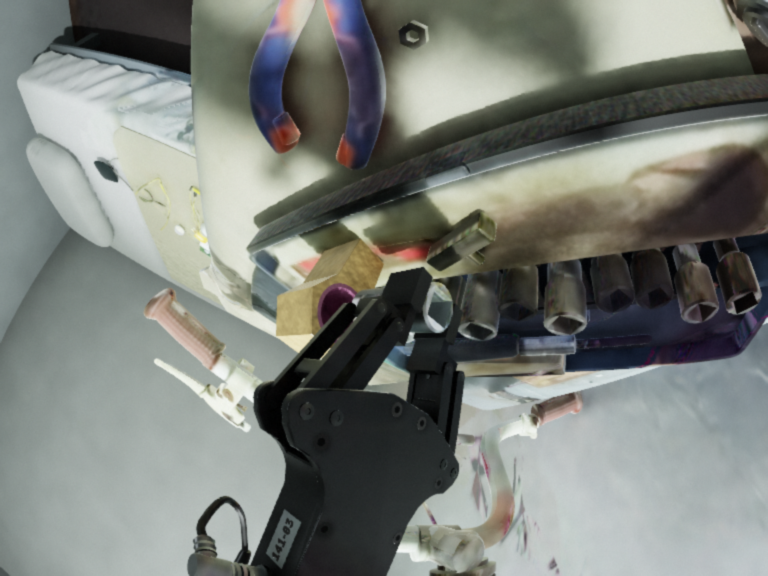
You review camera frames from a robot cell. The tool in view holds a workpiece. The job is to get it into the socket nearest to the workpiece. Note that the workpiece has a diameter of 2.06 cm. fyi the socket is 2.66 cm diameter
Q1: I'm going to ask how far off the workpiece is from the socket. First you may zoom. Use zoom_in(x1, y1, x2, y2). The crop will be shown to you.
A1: zoom_in(300, 230, 500, 430)
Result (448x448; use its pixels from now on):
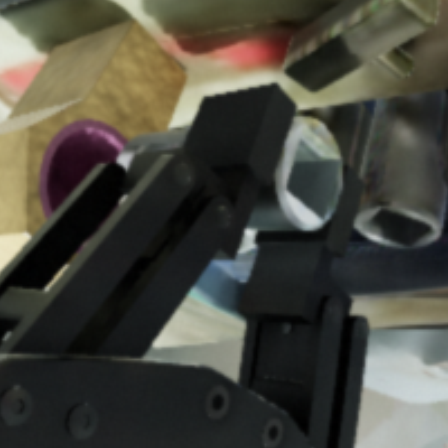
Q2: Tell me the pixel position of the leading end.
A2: [147, 179]
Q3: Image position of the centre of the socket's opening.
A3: [95, 188]
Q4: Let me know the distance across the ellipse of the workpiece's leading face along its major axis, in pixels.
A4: 94
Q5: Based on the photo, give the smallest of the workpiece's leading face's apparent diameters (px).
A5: 70
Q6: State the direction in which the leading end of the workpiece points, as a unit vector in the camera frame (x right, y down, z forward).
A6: [-0.70, 0.07, 0.71]
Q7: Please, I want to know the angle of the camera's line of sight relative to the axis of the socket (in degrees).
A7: 41
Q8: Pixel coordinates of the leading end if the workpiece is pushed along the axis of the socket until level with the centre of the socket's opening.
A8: [125, 183]
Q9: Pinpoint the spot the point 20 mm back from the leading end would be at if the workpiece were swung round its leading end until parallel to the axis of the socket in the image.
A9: [216, 170]
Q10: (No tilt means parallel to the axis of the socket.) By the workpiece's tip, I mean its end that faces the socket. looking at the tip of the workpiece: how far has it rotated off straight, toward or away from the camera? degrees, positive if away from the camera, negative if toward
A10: +4°
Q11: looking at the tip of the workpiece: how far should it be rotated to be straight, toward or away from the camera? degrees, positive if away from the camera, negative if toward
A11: -4°
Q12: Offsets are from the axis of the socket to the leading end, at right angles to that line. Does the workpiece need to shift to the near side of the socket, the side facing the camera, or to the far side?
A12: near
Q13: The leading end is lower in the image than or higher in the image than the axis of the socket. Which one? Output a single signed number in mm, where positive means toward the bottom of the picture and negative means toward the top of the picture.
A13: -0.3
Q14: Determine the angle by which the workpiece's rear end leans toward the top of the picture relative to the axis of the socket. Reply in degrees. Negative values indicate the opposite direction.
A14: -4
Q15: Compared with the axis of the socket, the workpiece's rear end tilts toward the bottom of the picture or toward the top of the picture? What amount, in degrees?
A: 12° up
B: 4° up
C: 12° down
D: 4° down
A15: D
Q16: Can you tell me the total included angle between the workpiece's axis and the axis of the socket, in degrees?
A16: 5
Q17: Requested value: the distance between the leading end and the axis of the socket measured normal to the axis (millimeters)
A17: 9.3
